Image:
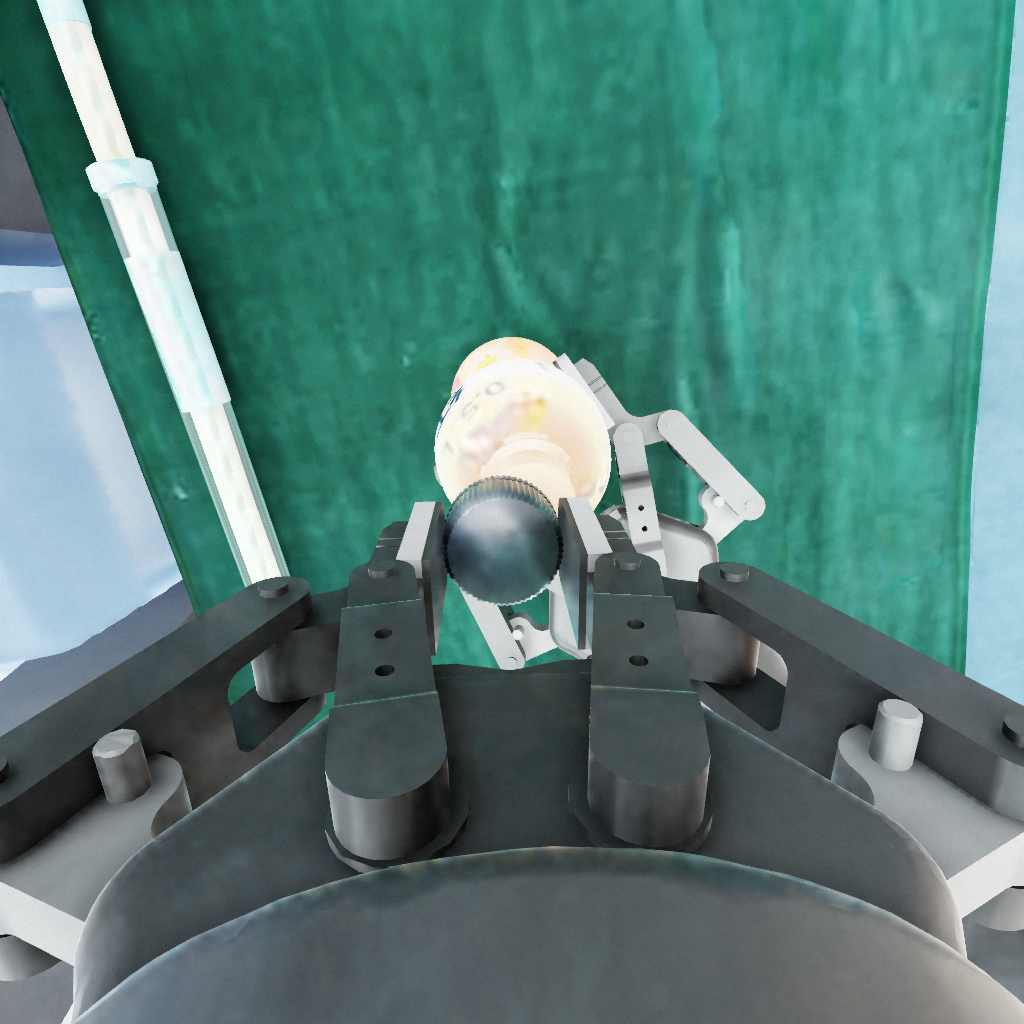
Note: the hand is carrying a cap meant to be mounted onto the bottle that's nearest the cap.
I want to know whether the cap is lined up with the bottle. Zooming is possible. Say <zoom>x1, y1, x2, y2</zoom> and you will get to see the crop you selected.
<zoom>350, 350, 640, 640</zoom>
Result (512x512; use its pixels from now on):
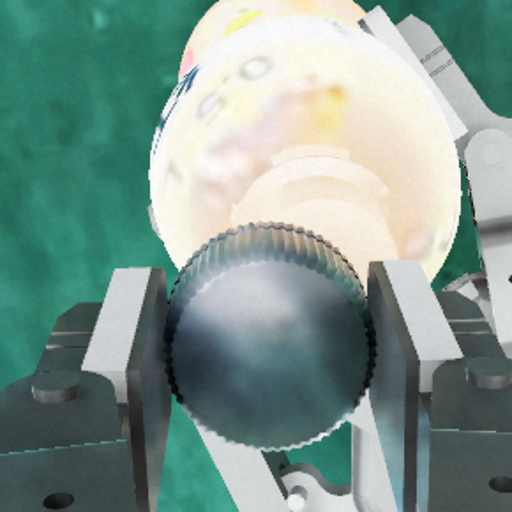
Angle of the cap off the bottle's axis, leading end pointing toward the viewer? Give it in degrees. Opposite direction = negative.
-4.1
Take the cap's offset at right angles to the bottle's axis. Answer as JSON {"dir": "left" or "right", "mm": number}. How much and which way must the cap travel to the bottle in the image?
{"dir": "right", "mm": 10}
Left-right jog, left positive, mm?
-10 mm
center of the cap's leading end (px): x=267, y=319
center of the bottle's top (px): x=324, y=272
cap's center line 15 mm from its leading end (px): x=270, y=351
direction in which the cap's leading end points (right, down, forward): [-0.04, -0.27, 0.96]
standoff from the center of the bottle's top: 18 mm
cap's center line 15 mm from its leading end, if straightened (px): x=269, y=359
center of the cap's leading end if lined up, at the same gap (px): x=332, y=312
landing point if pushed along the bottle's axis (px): x=265, y=278
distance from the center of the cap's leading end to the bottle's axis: 10 mm
